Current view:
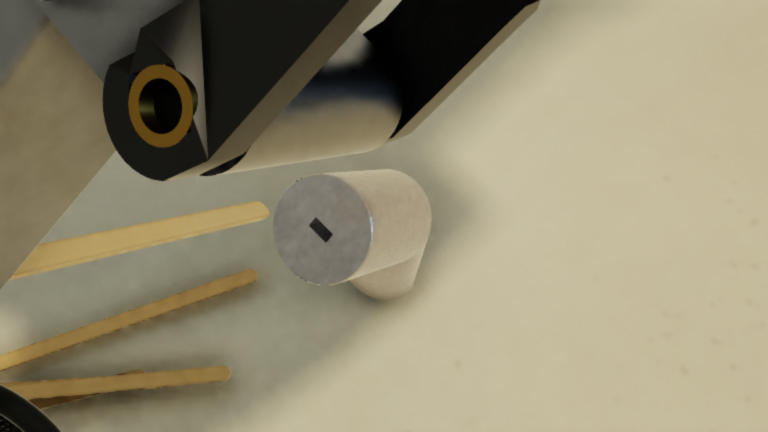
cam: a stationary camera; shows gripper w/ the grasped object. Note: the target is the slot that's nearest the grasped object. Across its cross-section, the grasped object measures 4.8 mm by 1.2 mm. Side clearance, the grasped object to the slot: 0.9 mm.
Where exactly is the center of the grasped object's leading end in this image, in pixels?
(265, 209)

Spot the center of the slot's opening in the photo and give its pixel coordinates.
(320, 229)

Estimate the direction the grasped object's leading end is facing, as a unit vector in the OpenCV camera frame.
[0.43, -0.13, 0.90]

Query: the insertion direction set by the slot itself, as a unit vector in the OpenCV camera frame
[0.39, -0.08, 0.92]

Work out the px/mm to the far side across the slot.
3.4

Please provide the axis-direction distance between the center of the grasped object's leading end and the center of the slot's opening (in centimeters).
2.31 cm

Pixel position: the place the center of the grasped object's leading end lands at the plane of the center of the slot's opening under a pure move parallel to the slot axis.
(311, 202)

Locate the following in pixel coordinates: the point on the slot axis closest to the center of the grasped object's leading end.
(275, 238)

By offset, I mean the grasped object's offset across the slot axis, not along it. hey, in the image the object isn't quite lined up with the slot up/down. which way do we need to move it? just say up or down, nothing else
down

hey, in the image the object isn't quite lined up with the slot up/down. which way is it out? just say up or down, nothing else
up

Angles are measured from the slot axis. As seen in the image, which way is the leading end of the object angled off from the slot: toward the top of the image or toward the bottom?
top

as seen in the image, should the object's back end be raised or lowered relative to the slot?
it should be raised.

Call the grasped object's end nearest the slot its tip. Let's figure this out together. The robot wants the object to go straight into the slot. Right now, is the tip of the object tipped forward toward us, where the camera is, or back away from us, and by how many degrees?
Forward toward us, 3 degrees.

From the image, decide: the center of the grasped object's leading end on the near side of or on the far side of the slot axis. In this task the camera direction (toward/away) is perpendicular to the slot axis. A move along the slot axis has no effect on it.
Far side

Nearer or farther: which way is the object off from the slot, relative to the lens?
Farther

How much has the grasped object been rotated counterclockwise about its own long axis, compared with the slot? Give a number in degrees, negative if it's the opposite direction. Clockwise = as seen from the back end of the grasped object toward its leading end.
-8

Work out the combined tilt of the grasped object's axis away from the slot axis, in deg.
4 degrees
